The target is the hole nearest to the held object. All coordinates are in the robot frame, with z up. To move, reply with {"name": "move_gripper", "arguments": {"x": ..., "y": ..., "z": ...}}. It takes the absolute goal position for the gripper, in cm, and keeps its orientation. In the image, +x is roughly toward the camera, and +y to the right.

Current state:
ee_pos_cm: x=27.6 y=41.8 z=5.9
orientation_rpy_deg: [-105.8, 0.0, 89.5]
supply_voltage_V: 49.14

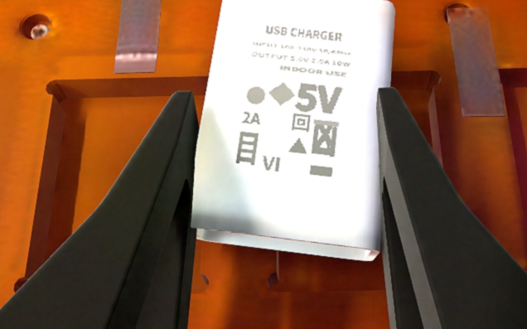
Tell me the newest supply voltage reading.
49.14 V

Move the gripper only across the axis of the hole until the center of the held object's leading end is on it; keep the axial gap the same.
{"name": "move_gripper", "arguments": {"x": 28.2, "y": 43.1, "z": 5.9}}

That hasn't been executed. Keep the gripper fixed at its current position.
{"name": "move_gripper", "arguments": {"x": 27.6, "y": 41.8, "z": 5.9}}
